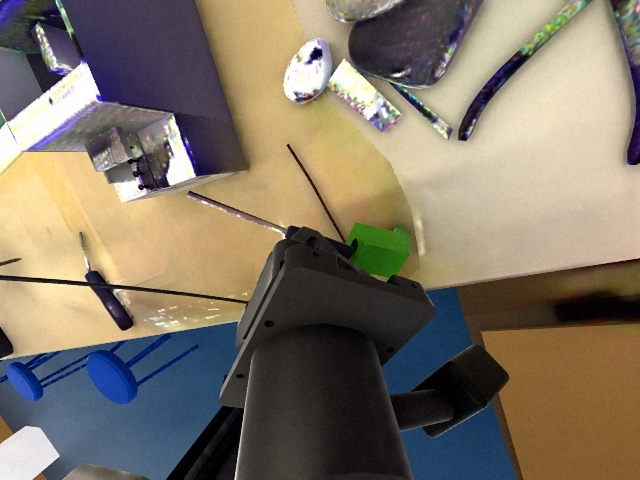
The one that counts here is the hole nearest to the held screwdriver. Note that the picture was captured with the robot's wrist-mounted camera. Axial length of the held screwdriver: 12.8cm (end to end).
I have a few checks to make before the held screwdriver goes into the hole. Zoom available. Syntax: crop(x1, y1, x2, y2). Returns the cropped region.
crop(300, 200, 400, 300)
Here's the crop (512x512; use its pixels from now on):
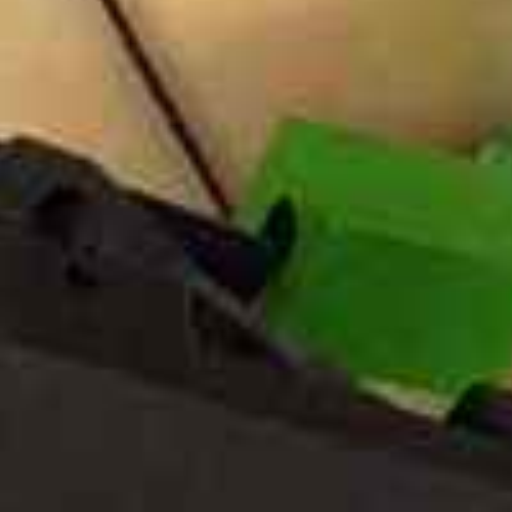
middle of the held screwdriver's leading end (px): (259, 276)
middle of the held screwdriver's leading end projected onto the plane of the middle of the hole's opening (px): (269, 278)
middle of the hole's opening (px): (276, 240)
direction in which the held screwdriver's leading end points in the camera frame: [0.91, 0.33, 0.27]

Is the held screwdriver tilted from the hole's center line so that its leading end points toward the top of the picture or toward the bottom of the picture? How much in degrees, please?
7° down

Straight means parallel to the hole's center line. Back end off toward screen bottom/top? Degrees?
Toward screen top, 7°
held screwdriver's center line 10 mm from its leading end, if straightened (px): (202, 264)
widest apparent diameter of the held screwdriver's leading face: 73 px
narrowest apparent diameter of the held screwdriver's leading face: 29 px
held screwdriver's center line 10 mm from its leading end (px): (204, 256)
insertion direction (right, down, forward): [0.94, 0.21, 0.26]

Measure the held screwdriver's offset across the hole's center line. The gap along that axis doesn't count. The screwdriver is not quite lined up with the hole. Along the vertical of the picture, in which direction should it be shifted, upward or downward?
Upward

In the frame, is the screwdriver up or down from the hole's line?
It's down from the line in the frame.
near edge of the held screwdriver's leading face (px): (274, 280)
